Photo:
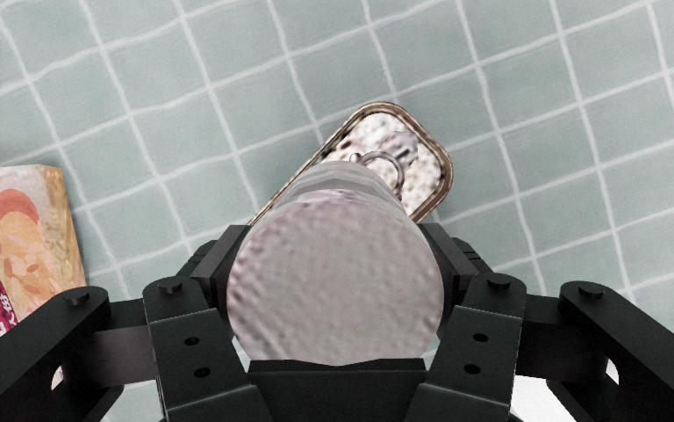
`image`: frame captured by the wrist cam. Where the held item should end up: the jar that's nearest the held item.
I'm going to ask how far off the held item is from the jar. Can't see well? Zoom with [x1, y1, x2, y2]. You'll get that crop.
[140, 72, 490, 422]
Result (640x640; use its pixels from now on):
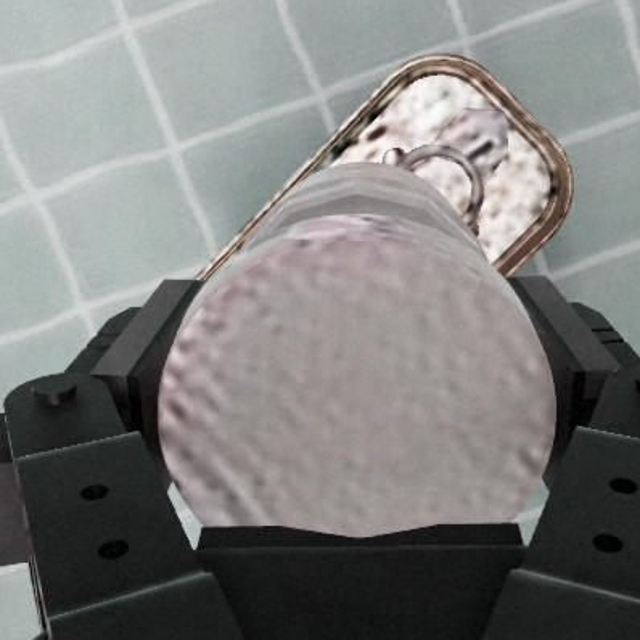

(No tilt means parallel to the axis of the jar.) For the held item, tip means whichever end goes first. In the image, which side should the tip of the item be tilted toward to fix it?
Right

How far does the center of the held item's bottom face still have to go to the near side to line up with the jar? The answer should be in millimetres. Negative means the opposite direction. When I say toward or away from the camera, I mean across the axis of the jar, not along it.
2

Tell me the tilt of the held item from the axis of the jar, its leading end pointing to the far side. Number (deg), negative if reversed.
-8

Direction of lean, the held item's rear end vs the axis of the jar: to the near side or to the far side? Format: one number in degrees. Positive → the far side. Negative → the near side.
8

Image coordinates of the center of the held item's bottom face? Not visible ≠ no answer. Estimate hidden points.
[356, 390]

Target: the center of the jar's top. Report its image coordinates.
[360, 323]

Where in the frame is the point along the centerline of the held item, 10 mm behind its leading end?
[357, 425]

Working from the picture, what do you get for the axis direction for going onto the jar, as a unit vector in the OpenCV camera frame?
[0.02, -0.21, 0.98]

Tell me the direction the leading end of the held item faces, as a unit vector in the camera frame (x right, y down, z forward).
[-0.01, -0.34, 0.94]

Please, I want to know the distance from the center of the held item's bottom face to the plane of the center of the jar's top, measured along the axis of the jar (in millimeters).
27 mm

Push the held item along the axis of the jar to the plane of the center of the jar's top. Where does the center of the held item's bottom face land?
[360, 335]

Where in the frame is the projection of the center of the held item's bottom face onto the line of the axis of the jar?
[357, 376]
